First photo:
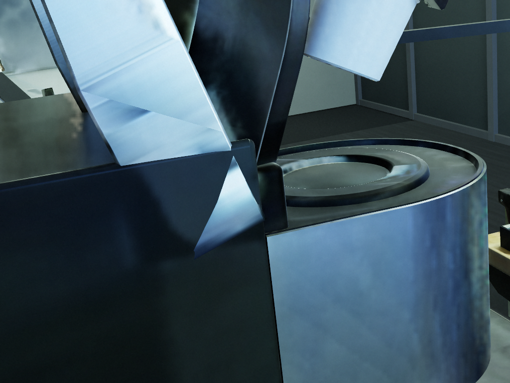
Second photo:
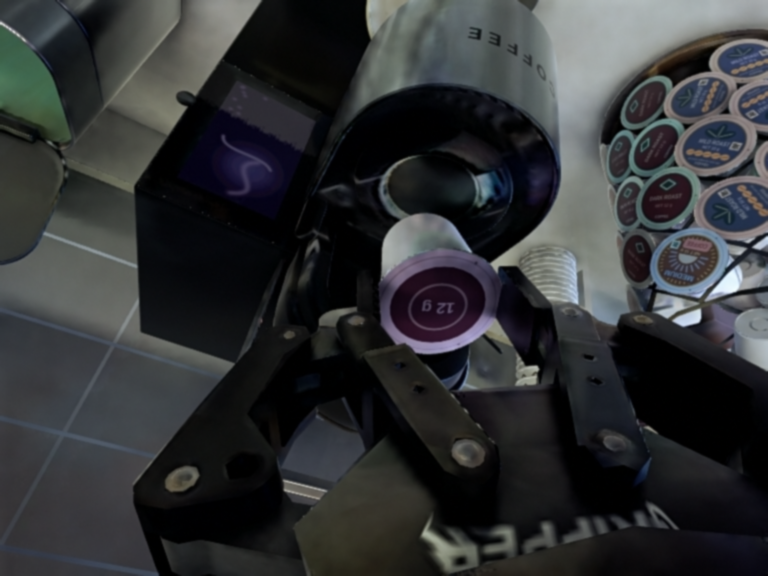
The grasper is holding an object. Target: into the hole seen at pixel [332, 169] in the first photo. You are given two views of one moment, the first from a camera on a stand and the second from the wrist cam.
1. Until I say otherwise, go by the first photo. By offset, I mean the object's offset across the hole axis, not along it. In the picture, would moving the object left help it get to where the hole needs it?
Yes
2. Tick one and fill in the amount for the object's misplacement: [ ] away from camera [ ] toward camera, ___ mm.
Away from camera, 7.3 mm
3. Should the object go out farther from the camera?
No
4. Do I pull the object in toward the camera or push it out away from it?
Pull it in toward the camera, 7.3 mm.
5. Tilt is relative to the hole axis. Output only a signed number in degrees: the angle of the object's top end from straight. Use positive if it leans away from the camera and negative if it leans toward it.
8
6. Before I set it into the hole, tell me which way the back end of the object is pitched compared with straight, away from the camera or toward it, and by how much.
Away from the camera by 8°
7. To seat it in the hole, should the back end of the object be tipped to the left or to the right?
left
